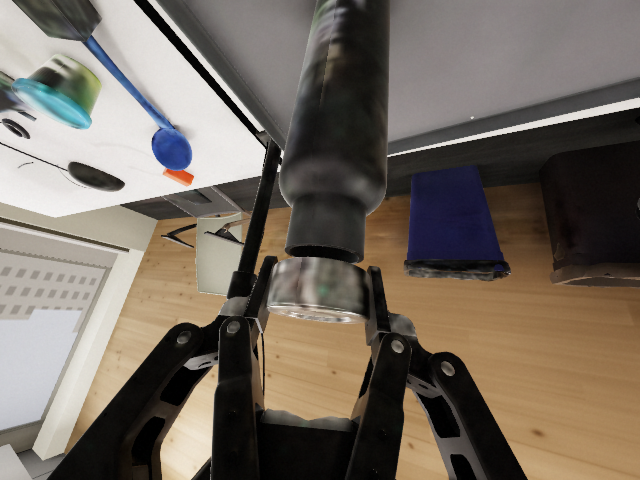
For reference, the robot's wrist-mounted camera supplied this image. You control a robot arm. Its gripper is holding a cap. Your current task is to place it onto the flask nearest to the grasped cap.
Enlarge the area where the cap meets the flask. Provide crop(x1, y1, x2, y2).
crop(260, 220, 390, 350)
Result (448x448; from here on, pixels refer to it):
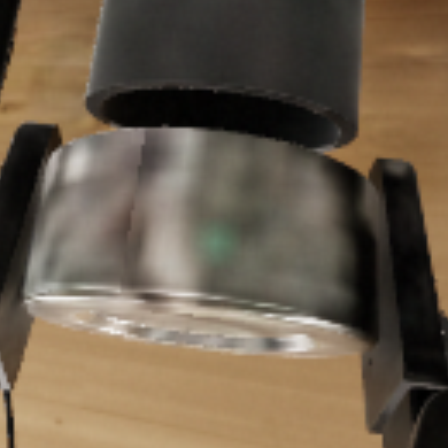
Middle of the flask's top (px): (219, 125)
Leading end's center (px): (211, 189)
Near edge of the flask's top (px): (224, 85)
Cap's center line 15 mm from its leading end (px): (202, 278)
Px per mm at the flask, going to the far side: 1.4
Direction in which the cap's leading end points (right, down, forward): [0.10, -0.89, 0.45]
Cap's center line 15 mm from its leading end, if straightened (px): (201, 279)
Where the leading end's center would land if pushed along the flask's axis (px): (218, 125)
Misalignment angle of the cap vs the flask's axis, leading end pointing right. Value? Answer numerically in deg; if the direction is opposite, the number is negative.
-1
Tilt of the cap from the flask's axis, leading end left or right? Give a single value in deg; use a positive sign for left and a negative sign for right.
1
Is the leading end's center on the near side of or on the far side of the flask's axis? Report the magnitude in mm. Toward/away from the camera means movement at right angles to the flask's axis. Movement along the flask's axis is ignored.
Unclear from this view: probably between 6 mm to the near side and 5 mm to the far side. I'd look again from closer, or from another side.
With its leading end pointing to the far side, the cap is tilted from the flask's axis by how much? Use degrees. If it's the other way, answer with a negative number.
9
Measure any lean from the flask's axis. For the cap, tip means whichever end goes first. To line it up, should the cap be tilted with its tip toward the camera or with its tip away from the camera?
Tilt it 9° with its tip toward the camera.
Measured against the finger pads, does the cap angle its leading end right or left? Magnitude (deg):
0°
